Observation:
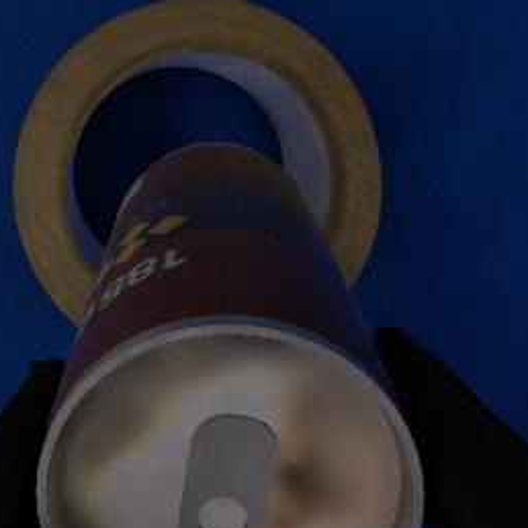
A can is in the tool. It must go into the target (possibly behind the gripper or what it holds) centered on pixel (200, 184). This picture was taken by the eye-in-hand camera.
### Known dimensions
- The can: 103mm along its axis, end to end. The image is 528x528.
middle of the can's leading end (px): (215, 234)
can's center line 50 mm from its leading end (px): (219, 320)
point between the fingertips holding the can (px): (221, 370)
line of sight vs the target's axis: 10 degrees
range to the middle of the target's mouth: 21.7 cm
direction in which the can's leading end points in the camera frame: [0.03, -0.21, 0.98]
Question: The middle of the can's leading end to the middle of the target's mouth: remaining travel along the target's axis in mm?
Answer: Hard to tell when looking along the axis: probably 2 to 24 mm. A look from the side would settle it.
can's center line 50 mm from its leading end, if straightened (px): (256, 271)
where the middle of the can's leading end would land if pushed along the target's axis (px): (205, 225)
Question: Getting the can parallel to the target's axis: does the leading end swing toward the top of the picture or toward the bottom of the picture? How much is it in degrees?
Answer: down, 11 degrees
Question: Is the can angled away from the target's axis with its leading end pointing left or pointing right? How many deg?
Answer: right, 8 degrees
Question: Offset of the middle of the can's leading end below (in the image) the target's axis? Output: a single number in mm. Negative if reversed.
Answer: 12
